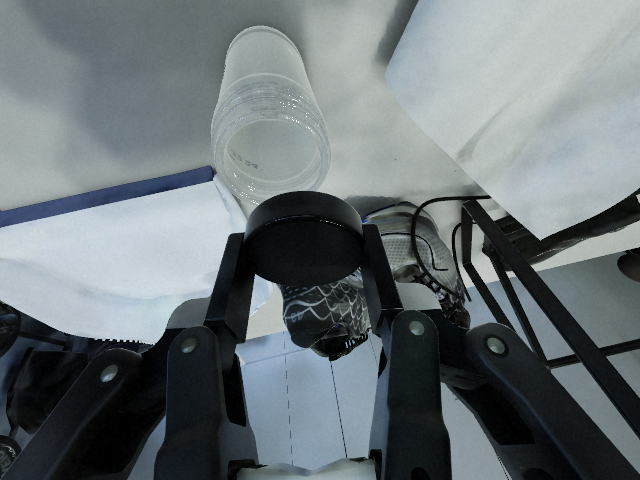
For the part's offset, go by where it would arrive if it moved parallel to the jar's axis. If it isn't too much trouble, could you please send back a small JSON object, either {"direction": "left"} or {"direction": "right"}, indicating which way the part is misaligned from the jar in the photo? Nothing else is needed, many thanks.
{"direction": "right"}

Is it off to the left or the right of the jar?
right

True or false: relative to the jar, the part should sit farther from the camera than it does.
False

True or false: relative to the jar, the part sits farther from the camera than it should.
True

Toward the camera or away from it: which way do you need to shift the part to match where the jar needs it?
Toward

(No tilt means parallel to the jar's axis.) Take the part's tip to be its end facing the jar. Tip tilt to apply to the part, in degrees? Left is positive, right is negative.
+7°

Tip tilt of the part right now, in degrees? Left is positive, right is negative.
-7°

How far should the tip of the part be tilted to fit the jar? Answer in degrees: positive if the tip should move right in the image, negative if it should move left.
-7°
